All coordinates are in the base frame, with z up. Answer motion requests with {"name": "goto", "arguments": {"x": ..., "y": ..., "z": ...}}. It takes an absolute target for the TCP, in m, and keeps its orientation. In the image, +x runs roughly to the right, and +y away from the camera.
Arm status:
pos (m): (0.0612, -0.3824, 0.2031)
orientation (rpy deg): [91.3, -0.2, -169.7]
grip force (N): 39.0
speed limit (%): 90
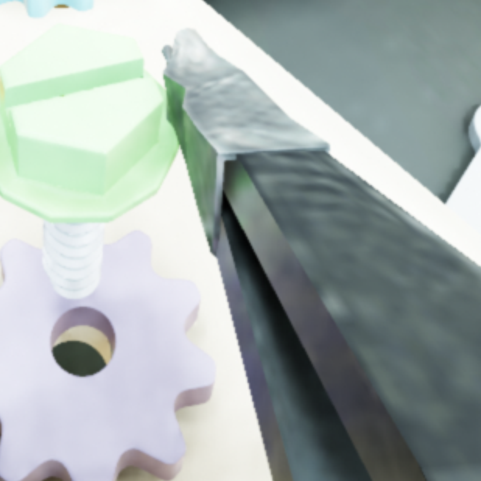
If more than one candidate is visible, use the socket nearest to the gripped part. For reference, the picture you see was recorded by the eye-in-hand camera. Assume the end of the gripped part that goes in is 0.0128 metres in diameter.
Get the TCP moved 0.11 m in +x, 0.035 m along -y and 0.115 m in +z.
{"name": "goto", "arguments": {"x": 0.1712, "y": -0.4174, "z": 0.3181}}
